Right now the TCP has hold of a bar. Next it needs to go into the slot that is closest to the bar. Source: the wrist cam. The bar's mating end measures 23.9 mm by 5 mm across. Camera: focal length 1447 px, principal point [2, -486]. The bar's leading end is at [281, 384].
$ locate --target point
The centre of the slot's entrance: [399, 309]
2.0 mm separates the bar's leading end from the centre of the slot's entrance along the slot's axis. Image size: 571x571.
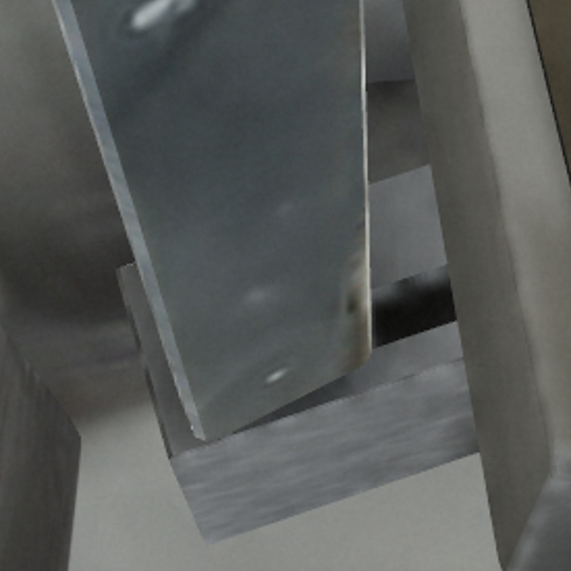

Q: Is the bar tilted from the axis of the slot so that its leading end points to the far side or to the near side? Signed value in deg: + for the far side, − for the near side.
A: -4.9
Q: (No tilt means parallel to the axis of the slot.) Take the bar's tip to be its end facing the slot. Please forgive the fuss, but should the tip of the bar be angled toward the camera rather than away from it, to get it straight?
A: No
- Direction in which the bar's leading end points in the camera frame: [0.19, 0.76, 0.62]
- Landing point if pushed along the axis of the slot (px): [282, 389]
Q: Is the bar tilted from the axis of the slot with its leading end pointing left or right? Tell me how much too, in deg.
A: 0.3° right
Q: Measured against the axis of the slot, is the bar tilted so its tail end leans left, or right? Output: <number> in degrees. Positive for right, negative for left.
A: -0.3
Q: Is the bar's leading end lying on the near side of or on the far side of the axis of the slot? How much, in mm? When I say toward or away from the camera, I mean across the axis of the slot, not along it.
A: 8.6 mm to the near side
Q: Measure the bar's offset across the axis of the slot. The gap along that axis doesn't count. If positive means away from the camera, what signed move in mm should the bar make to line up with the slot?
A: +8.6 mm
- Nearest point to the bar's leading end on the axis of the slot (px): [399, 304]
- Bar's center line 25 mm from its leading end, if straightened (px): [267, 314]
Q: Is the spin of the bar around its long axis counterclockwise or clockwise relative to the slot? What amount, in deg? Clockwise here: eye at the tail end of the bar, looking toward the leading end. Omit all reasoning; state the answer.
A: 7.9° counterclockwise
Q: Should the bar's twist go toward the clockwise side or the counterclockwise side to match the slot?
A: clockwise
